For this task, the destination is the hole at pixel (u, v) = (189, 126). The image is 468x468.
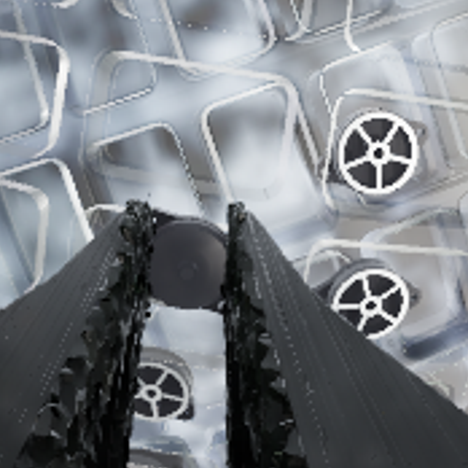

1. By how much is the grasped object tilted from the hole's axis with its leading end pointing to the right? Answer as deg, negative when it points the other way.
-4

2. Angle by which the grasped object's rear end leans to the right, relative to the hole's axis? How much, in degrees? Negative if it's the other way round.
4

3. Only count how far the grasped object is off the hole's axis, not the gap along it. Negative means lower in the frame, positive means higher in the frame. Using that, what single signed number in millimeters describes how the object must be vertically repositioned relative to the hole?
+27.3 mm

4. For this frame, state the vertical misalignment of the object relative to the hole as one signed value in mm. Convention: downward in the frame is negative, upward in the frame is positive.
-27.3 mm
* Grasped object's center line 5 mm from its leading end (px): [187, 267]
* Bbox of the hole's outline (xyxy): [79, 45, 303, 207]

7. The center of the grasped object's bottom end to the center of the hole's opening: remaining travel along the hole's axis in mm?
Hard to tell from nearly end-on: about 0 to 7 mm. A side view would settle it.
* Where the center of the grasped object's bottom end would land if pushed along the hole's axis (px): [188, 257]
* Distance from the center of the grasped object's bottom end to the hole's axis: 27.3 mm
